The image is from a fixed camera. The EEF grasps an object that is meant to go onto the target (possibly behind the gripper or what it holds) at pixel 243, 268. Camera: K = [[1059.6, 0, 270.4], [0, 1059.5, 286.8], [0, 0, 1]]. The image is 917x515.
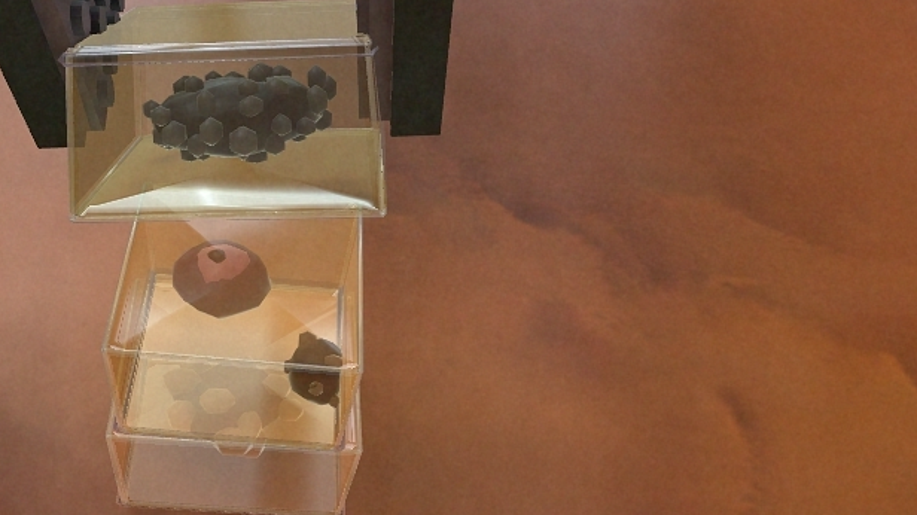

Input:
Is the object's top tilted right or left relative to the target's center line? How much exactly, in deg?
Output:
left, 6.2 deg

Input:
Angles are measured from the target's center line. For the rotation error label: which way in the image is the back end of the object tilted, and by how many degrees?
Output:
Left, 6.2°

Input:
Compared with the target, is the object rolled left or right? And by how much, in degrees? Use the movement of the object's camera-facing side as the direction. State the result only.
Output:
left, 1.8 deg

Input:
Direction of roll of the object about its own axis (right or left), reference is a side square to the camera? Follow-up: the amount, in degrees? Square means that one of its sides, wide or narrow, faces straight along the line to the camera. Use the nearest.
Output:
left, 7.5 deg

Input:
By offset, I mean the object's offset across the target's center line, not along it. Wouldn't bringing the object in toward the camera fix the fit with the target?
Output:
No

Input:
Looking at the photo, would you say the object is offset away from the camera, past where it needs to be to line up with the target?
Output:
No

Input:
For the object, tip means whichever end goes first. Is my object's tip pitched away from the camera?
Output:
No.

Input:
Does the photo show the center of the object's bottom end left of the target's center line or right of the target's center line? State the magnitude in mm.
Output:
left, 0.4 mm

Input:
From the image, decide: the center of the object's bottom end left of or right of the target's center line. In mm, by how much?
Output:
left, 0.4 mm

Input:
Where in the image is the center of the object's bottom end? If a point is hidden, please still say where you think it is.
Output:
(244, 174)

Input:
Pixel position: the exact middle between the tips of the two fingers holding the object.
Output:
(223, 37)

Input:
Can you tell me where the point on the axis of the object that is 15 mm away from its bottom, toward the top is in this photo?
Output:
(235, 28)

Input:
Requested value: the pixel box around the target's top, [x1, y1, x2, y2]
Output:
[97, 180, 365, 375]

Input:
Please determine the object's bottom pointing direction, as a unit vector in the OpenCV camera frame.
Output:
[0.05, 0.93, 0.37]

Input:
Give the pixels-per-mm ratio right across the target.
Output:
8.2

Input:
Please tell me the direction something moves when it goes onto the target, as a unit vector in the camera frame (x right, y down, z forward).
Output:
[-0.06, 0.74, 0.67]

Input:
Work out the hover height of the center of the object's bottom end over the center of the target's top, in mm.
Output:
19.2 mm

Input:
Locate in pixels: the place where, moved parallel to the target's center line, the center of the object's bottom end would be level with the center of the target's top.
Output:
(238, 306)

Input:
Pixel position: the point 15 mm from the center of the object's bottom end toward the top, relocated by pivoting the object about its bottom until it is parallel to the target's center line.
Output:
(251, 46)
